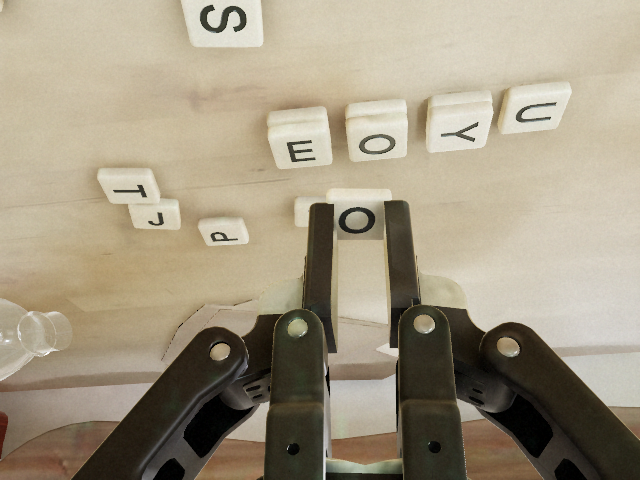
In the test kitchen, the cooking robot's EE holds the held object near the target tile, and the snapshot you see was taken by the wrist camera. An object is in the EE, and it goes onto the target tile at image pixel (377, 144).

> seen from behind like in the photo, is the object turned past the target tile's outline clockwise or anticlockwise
clockwise
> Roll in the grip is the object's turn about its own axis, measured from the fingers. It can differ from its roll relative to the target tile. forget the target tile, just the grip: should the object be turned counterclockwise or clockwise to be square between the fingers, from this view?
counterclockwise
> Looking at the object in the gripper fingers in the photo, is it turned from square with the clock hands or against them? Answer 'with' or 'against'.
with
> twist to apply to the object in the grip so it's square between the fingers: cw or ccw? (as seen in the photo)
ccw
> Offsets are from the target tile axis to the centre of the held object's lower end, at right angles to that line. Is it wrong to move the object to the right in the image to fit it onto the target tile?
No
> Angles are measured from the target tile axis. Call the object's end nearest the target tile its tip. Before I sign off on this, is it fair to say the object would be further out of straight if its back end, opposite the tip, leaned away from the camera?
No
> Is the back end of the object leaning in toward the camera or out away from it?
toward
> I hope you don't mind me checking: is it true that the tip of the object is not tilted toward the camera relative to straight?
Yes
